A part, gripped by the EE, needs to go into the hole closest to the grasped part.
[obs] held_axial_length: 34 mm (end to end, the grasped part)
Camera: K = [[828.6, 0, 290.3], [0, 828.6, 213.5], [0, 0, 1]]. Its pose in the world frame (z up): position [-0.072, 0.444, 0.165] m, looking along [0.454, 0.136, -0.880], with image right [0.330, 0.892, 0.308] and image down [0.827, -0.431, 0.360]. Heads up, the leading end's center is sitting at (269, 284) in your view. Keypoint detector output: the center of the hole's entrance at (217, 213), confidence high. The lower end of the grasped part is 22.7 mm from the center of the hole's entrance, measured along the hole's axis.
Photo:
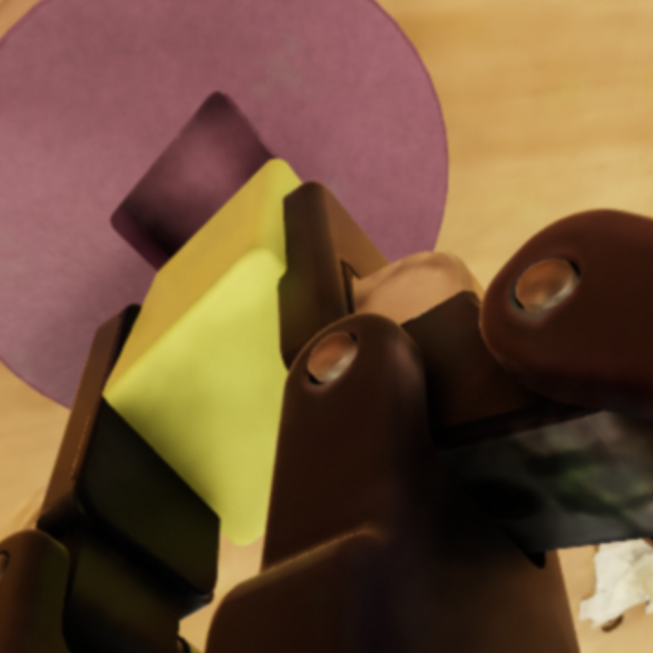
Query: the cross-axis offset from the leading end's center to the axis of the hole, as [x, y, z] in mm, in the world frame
[-4.4, -1.5, 0.0]
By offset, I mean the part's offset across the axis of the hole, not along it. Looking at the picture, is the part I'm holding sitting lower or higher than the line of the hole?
lower
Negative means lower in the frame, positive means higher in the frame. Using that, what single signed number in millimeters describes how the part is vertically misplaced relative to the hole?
-3.6 mm
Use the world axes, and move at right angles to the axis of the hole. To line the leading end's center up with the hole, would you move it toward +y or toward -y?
-y
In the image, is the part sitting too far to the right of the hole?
Yes
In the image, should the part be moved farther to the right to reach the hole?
No
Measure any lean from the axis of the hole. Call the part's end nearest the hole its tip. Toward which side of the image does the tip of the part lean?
Right
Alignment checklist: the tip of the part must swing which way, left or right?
left
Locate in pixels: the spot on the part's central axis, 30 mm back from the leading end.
(250, 390)
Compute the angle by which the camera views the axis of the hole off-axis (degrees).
25°
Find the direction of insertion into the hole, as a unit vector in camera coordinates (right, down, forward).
[-0.31, -0.36, 0.88]
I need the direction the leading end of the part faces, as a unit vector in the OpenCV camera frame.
[0.06, -0.35, 0.93]
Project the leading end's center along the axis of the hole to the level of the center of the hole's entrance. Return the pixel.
(233, 229)
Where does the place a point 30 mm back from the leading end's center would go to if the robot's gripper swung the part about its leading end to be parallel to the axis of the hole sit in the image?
(339, 389)
